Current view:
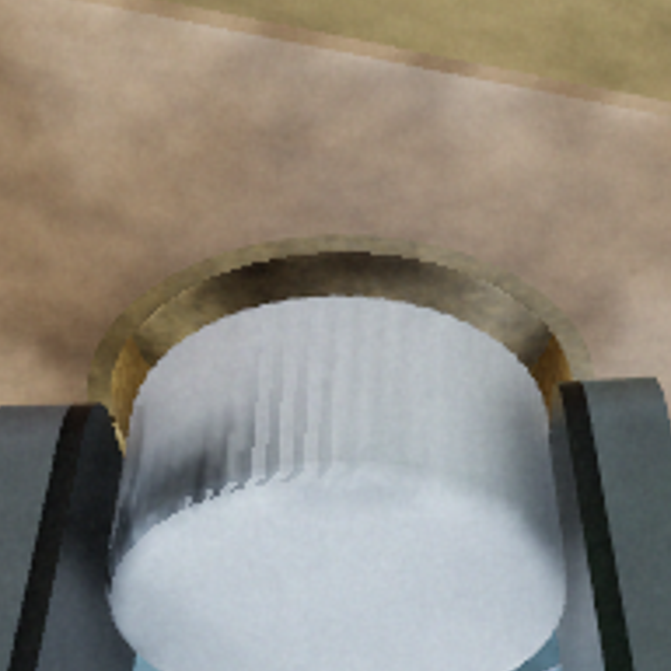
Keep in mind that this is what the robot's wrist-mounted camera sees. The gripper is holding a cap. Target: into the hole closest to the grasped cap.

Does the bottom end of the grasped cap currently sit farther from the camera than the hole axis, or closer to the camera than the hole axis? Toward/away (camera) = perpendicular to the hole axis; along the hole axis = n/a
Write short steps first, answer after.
Leading end at (340, 423), hole at (343, 408)
Gap along the axis ≈ 4.2 mm
Pushed straight in, it lands at (340, 380)
Its miss has a component of 27.9 px closer to the camera
Scale that way ≈ 7.48 px/mm
Offset = 27.9 / 7.48 = 3.7 mm
So: Closer

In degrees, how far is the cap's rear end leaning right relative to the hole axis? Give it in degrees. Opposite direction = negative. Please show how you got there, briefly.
Leading end at (340, 423)
10 mm back along its center line: (339, 537)
If it were straight, that would be at (340, 539)
The difference has a component of 1.0 px left
At about 13.95 px/mm, that's 1.0 / 13.95 = 0.1 mm
Its rear end leans asin(0.1 / 10) = 1° that way, so its leading end points right
So: -1

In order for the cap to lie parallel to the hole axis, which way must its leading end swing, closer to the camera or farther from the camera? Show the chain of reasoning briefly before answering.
If it were straight, the cap would be seen about 55° from end-on
It's seen about 53° from end-on
Its rear end leans 55 - 53 = 2° closer to the camera, so its leading end points farther from the camera
So: Closer

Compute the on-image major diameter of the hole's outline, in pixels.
461

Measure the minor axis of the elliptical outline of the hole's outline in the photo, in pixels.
277

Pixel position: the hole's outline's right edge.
(571, 407)

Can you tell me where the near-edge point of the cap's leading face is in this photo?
(340, 282)

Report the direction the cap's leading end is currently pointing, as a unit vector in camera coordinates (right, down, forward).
[-0.02, -0.66, 0.75]

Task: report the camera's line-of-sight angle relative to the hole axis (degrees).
54

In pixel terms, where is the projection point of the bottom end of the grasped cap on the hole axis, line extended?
(343, 451)
